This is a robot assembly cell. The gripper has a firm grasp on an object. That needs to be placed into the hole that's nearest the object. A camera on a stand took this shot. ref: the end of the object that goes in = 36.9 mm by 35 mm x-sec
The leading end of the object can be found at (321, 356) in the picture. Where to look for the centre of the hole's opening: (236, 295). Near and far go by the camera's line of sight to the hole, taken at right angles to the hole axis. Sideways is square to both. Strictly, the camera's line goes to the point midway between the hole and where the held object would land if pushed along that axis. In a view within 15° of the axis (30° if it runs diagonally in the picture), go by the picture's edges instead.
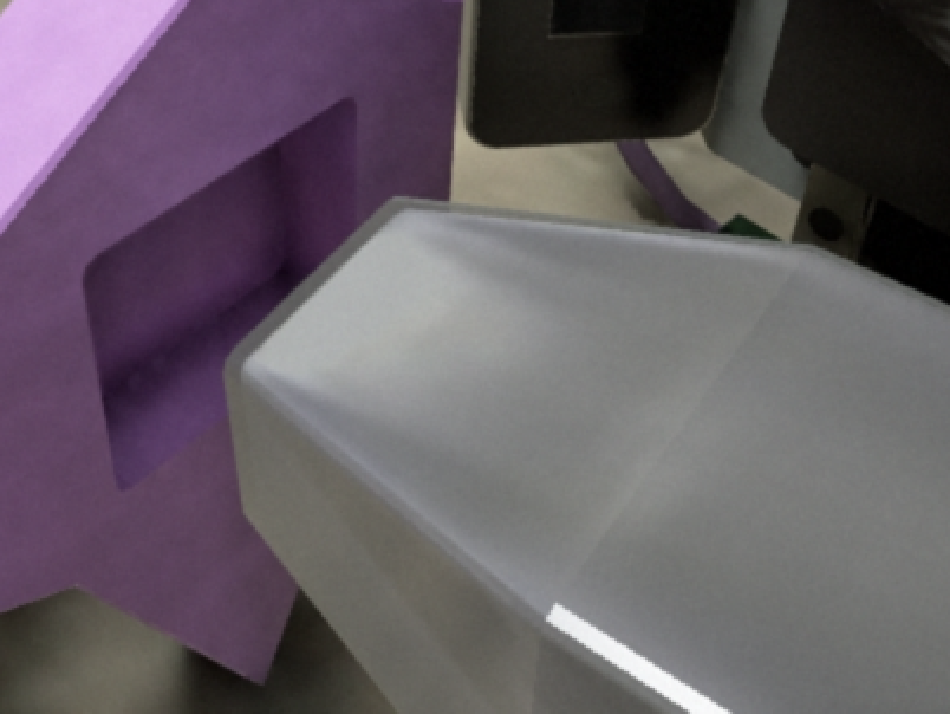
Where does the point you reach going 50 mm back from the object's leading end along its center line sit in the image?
(728, 595)

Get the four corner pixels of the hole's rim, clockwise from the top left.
(79, 265), (356, 89), (354, 317), (118, 498)

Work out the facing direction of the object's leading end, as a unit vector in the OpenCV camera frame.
[-0.79, -0.39, 0.47]

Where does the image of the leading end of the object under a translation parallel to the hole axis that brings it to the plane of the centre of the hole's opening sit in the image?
(230, 289)

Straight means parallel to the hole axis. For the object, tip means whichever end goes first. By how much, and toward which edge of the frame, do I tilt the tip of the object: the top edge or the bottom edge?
6° toward the top edge

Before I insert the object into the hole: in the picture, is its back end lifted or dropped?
Lifted

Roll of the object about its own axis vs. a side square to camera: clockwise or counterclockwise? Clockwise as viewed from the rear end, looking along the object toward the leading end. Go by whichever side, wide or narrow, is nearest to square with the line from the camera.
Clockwise

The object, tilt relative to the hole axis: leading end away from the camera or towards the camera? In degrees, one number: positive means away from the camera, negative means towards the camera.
-3

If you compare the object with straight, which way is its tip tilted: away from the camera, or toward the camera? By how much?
Toward the camera, 3 degrees

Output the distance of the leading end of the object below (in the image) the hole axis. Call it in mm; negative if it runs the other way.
0

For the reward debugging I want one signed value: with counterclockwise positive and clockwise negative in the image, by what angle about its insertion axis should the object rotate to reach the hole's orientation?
-3°

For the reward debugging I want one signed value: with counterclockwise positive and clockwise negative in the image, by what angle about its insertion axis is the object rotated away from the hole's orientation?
3°

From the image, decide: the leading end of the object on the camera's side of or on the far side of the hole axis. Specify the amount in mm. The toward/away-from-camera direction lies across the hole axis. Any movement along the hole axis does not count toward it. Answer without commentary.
Camera's side, 2 mm

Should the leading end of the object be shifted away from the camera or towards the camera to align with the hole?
Away
